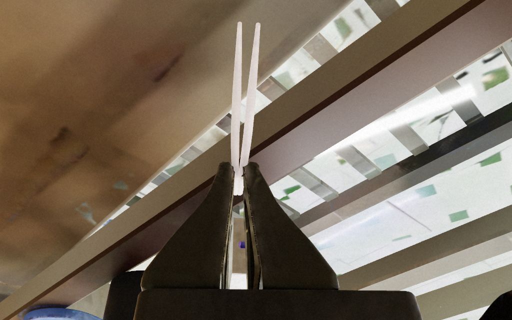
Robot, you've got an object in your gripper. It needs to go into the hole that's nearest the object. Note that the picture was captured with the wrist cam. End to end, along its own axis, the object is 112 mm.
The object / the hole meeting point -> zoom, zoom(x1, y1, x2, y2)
zoom(150, 120, 330, 300)
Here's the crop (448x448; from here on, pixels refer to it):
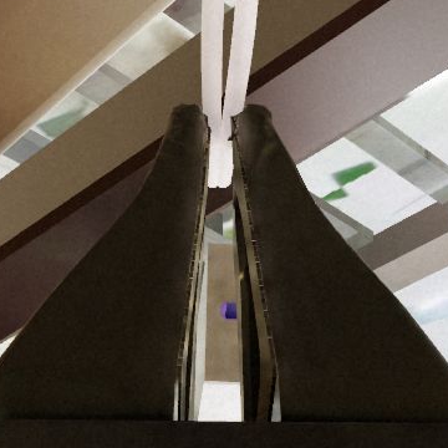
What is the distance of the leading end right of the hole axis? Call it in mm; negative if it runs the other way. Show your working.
Leading end at (217, 180), hole at (238, 311)
Gap along the axis ≈ 47.6 mm
Pushed straight in, it lands at (200, 310)
Its miss has a component of 37.5 px left
Scale that way ≈ 4.5 px/mm
Offset = 37.5 / 4.5 = 8.3 mm
Answer: -8.3
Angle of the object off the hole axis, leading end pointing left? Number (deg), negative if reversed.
-1
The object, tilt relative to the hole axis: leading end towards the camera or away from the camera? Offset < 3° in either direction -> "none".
away
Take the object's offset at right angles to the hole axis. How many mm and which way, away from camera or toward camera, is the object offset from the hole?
1.4 mm toward the camera.
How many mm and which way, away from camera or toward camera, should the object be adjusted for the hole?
1.4 mm away from the camera.
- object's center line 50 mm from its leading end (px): (225, 61)
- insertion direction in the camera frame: [-0.11, 0.67, 0.74]
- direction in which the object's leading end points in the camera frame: [-0.06, 0.41, 0.91]
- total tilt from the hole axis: 18°
